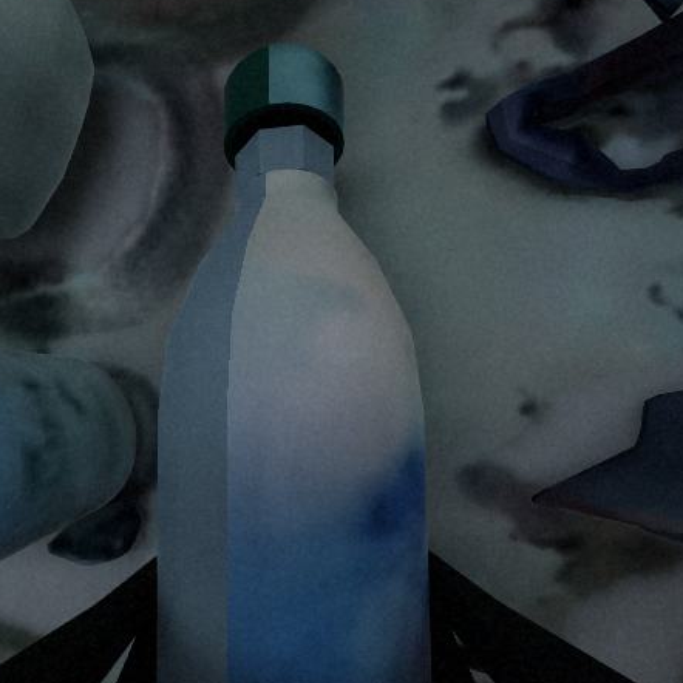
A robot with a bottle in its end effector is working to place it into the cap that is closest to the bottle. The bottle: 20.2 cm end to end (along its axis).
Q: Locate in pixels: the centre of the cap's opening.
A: (283, 152)

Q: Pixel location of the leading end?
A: (285, 166)

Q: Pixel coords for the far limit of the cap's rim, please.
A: (284, 183)

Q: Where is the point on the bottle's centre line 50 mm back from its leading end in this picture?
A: (287, 337)

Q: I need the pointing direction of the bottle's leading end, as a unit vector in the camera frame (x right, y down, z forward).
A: [-0.01, -1.00, 0.04]

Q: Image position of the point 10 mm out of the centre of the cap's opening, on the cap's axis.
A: (284, 187)

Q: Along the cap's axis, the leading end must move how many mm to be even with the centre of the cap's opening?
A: 4 mm

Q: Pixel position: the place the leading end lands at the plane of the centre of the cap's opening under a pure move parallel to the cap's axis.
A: (285, 153)

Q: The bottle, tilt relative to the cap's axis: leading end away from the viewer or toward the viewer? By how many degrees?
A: Away, 5°

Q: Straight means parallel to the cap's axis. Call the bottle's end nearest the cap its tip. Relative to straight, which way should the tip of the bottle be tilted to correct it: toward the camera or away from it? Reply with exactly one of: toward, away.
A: toward
